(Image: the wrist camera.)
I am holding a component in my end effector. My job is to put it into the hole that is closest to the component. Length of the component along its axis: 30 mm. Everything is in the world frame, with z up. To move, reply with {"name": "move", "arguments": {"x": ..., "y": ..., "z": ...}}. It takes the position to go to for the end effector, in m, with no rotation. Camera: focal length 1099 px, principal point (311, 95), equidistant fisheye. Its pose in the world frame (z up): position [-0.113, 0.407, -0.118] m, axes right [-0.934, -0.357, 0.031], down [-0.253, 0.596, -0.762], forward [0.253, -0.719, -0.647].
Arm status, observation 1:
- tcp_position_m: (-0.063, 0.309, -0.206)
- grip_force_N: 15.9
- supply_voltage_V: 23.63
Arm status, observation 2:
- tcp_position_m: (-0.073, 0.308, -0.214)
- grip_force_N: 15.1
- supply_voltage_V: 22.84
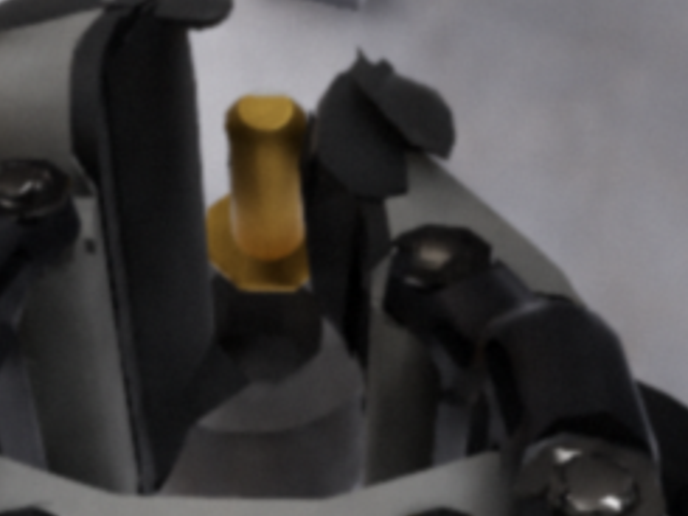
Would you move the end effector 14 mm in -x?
{"name": "move", "arguments": {"x": -0.087, "y": 0.308, "z": -0.214}}
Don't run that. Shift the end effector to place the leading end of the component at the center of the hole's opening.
{"name": "move", "arguments": {"x": -0.071, "y": 0.309, "z": -0.234}}
